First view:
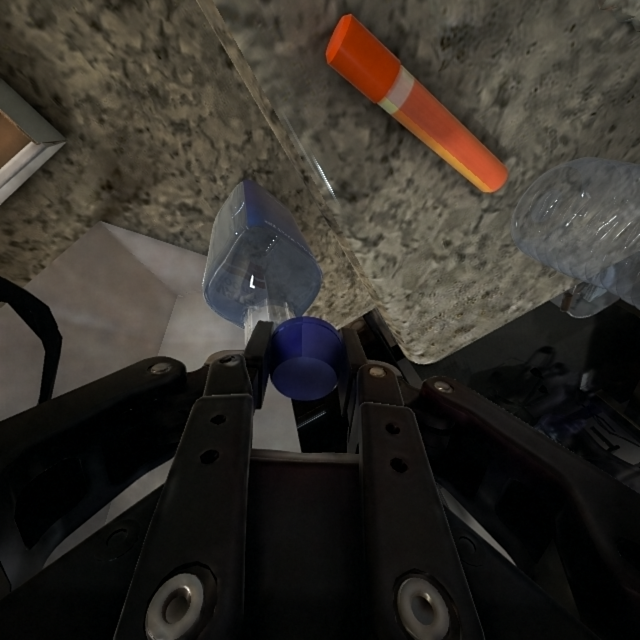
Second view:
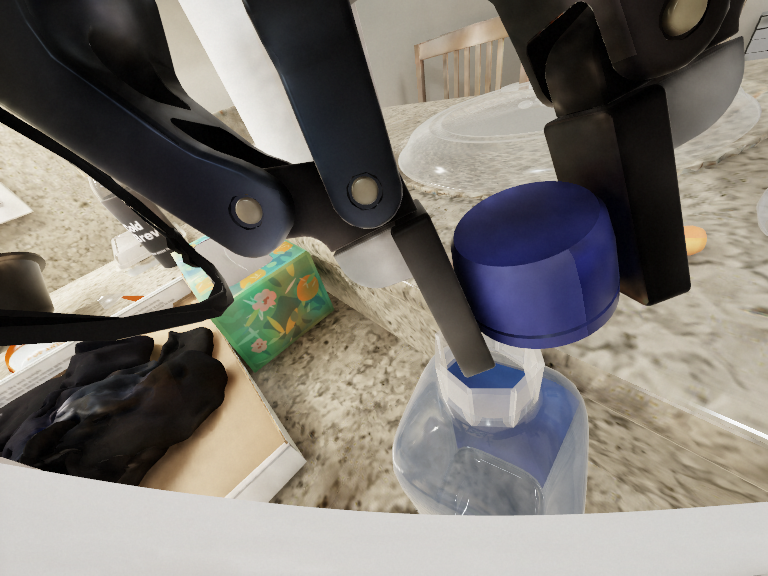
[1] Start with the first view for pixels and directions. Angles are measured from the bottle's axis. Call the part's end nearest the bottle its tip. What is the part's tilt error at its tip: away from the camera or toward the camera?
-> The tip is off by 3° away from the camera.

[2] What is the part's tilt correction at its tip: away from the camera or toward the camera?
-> The tip needs 3° toward the camera.

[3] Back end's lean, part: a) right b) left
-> b

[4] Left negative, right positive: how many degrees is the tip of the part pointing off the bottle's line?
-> 12°

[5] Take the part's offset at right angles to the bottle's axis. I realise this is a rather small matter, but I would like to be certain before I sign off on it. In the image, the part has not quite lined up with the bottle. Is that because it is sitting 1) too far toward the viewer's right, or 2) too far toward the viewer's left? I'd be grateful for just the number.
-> 1

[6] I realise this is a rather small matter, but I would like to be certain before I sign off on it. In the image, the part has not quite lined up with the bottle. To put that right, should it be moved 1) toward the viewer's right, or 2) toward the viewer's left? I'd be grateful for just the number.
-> 2

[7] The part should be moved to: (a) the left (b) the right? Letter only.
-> a

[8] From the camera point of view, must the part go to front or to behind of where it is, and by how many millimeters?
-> To behind, 3 mm
